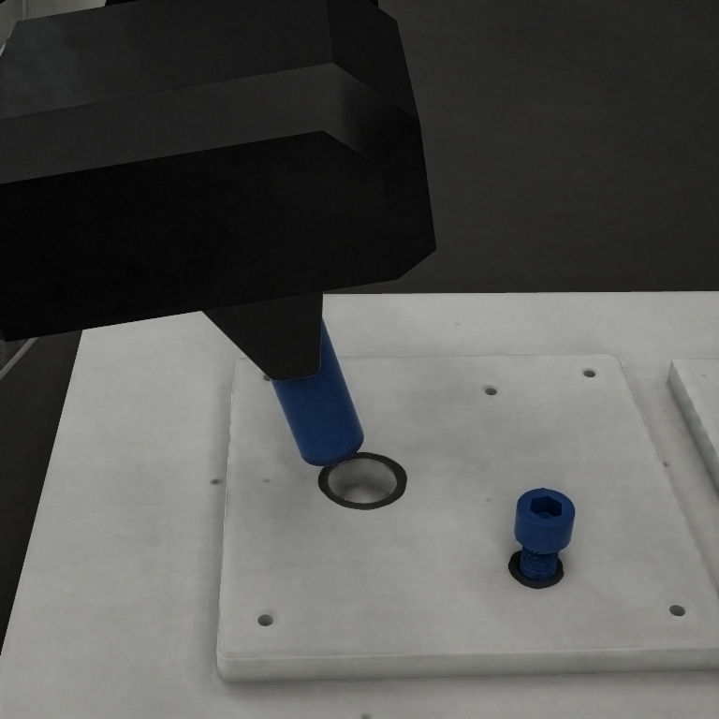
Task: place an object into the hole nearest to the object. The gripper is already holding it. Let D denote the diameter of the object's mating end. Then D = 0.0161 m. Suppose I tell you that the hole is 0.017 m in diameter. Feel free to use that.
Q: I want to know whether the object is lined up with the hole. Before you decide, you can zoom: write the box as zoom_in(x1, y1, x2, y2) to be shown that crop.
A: zoom_in(230, 330, 440, 540)
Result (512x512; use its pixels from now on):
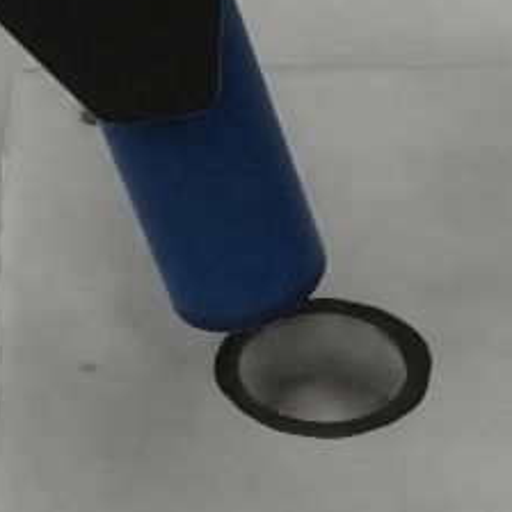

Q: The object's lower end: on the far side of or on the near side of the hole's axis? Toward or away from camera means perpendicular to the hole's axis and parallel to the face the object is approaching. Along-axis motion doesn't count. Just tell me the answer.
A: Near side

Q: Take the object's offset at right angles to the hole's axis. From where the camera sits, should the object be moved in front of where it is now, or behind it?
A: behind

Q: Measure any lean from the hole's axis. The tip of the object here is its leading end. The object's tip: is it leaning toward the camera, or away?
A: away

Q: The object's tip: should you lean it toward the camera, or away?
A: toward

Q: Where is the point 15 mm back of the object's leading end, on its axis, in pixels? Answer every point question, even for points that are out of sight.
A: [206, 164]

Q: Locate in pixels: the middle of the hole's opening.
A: [322, 366]

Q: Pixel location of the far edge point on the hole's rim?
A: [323, 312]

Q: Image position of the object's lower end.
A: [249, 279]

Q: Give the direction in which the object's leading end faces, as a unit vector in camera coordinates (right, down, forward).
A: [0.26, 0.78, 0.58]

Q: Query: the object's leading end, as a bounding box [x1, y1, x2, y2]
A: [171, 225, 328, 336]

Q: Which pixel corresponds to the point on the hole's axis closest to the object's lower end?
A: [326, 266]

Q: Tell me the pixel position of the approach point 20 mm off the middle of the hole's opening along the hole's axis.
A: [328, 210]

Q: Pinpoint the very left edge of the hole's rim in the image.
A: [238, 364]

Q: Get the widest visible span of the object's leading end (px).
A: 163 px

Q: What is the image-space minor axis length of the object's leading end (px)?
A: 101 px

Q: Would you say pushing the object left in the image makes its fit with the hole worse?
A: Yes

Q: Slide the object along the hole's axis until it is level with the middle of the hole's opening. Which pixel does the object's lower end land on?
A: [247, 380]

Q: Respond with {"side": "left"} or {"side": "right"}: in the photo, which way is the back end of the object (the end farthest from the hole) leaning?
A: {"side": "left"}

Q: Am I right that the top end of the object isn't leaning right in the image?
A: Yes
